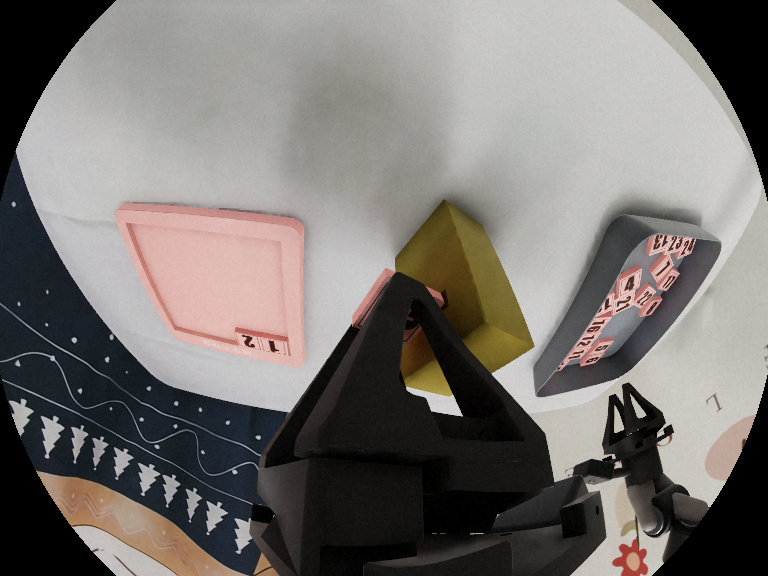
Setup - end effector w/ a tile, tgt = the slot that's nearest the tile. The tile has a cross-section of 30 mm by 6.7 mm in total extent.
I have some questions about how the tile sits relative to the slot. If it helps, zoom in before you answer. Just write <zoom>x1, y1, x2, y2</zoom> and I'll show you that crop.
<zoom>350, 240, 500, 390</zoom>
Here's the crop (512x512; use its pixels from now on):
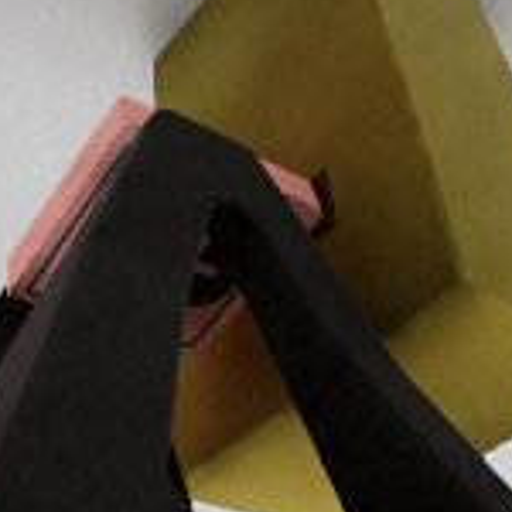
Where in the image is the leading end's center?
(252, 275)
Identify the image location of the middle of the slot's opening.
(253, 264)
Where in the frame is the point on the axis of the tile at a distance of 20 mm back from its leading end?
(128, 226)
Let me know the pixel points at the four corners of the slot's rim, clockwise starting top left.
(184, 295), (325, 166), (337, 225), (186, 352)
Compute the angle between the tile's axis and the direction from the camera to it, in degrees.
57
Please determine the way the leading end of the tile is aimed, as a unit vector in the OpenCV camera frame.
[0.85, 0.36, 0.38]
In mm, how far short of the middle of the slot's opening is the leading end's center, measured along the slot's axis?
3.1 mm
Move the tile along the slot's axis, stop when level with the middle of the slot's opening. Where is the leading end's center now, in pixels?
(269, 282)
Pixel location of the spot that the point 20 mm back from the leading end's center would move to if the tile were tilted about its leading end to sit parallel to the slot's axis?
(128, 223)
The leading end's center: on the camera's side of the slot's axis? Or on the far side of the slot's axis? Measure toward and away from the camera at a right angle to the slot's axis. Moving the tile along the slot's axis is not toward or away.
Camera's side
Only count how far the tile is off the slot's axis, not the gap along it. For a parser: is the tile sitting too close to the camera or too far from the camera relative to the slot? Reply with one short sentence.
It is too close to the camera.
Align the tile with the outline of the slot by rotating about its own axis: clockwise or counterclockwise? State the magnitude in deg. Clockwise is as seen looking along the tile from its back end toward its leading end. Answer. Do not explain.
11 degrees clockwise
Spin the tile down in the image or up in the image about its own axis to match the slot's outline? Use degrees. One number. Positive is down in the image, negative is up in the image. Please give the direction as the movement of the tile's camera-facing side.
11
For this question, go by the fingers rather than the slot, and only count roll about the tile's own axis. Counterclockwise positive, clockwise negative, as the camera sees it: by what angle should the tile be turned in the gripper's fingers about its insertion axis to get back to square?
-11°
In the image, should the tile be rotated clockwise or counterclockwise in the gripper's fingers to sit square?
clockwise
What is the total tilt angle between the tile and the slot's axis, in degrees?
1
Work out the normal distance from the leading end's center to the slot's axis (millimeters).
6.0
